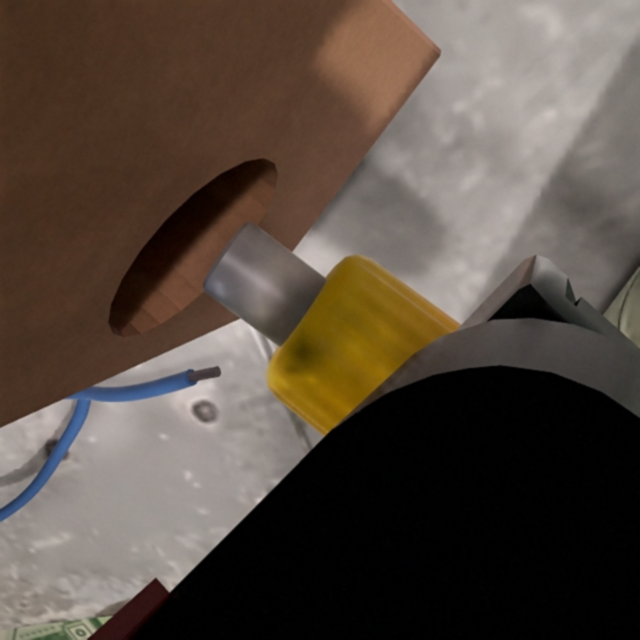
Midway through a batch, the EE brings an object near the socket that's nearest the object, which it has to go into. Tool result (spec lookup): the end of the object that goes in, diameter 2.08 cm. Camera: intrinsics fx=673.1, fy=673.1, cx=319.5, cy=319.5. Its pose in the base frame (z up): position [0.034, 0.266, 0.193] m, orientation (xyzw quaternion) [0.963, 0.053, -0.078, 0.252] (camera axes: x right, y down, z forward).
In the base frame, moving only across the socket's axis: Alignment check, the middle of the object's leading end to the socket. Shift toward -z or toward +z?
+z
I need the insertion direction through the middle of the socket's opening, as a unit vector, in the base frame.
[-0.83, 0.47, -0.29]
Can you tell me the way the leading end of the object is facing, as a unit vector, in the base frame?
[-0.86, 0.51, -0.07]
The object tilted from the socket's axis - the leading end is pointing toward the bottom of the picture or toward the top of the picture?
down
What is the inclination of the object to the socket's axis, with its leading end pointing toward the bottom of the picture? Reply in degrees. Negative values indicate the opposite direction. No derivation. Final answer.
+6
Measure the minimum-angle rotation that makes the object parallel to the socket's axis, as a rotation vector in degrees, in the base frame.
[-7, -11, 1]
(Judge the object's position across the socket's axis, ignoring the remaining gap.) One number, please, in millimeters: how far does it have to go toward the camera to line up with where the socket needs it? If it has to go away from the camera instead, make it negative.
+3 mm
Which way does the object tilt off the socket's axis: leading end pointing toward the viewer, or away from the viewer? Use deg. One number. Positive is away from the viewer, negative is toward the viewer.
-12
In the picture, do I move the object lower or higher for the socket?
Move it lower in the picture.
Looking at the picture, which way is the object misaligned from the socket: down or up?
Up
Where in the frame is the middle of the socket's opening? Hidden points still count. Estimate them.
(198, 251)
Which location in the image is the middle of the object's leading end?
(223, 253)
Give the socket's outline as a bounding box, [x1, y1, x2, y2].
[108, 159, 277, 336]
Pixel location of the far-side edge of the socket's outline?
(222, 272)
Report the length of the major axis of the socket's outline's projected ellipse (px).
232 px
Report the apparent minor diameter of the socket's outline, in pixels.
77 px
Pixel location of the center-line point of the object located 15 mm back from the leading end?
(322, 327)
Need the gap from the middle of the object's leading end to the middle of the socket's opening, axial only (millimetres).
1 mm
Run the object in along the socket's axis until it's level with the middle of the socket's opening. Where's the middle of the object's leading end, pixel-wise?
(214, 245)
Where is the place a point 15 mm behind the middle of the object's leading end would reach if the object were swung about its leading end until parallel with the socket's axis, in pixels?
(315, 336)
